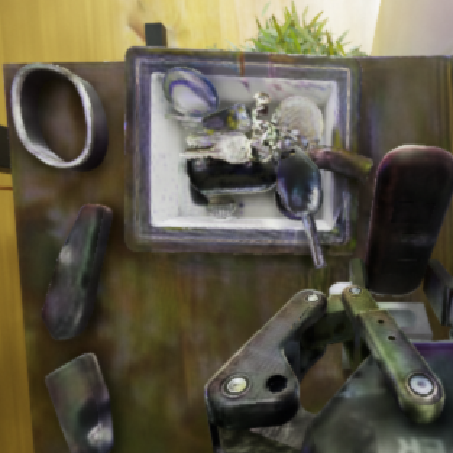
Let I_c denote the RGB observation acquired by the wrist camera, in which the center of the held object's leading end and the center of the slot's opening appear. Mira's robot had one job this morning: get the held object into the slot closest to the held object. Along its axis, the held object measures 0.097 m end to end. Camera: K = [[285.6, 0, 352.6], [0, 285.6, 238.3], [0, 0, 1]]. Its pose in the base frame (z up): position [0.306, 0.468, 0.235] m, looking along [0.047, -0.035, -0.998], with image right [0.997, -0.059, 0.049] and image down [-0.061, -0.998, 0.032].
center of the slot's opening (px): (388, 317)
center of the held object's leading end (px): (389, 290)
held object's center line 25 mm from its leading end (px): (395, 264)
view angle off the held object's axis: 38 degrees
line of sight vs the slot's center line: 41 degrees
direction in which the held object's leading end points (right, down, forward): [-0.06, 0.73, 0.68]
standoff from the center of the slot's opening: 21.0 mm
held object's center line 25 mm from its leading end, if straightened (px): (394, 260)
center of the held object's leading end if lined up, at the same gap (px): (392, 295)
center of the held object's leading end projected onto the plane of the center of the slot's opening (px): (385, 312)
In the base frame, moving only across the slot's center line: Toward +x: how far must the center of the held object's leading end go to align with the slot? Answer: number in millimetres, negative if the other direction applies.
1.6
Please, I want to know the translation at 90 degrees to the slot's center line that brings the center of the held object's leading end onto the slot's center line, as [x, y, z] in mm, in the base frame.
[1.6, -2.3, 3.2]
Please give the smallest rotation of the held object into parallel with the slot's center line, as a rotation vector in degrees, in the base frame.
[-8, 1, 0]
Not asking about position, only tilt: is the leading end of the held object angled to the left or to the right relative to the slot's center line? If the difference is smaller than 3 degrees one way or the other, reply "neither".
neither
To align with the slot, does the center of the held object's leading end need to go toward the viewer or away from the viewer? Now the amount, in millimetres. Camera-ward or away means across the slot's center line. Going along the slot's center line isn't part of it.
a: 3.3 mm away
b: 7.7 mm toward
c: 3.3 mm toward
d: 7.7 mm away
c
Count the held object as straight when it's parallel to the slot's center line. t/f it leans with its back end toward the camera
true
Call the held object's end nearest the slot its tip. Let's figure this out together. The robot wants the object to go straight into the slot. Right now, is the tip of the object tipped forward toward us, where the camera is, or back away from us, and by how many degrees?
Back away from us, 8 degrees.
